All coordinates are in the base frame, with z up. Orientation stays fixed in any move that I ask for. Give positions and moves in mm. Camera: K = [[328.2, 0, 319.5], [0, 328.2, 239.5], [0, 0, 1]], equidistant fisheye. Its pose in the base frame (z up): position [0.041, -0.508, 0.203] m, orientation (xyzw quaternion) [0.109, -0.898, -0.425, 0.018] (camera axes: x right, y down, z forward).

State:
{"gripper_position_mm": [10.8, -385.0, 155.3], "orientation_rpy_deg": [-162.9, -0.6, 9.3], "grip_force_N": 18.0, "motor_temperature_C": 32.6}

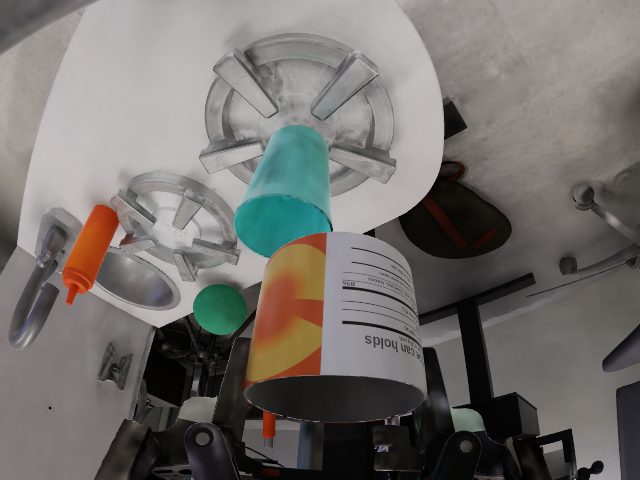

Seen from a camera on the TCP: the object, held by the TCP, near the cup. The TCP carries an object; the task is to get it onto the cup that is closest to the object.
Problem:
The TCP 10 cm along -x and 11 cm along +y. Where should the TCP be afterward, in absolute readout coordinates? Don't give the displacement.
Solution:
[-89.2, -275.0, 155.3]
